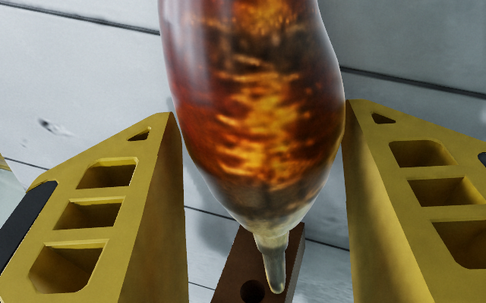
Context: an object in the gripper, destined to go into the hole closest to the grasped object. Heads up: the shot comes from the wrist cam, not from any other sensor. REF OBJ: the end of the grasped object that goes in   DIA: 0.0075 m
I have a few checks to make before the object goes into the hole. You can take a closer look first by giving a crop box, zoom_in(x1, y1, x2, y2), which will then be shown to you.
zoom_in(220, 183, 340, 303)
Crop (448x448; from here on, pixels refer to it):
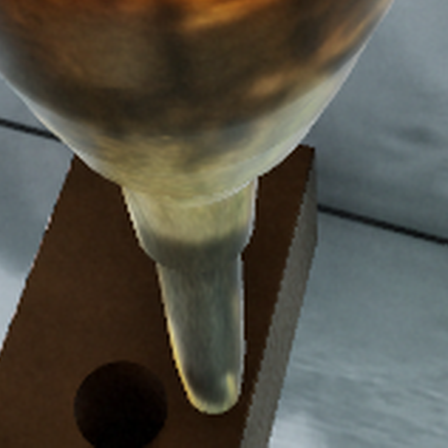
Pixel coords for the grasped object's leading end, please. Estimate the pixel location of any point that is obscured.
(214, 392)
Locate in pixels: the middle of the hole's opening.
(120, 406)
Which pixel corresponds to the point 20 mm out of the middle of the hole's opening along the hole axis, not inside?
(98, 316)
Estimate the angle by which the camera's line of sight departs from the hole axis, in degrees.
25
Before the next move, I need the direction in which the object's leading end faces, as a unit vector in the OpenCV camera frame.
[0.13, 0.76, 0.63]
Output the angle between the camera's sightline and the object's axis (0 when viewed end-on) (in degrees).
30
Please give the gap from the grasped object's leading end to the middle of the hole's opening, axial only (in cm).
0.1
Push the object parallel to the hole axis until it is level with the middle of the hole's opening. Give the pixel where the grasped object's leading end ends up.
(214, 395)
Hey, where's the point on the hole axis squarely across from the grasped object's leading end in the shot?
(120, 403)
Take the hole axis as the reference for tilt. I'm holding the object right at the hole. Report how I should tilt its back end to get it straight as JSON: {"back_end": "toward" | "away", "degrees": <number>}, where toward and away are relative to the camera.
{"back_end": "toward", "degrees": 6}
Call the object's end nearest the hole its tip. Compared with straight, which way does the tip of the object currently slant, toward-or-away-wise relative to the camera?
Toward the camera
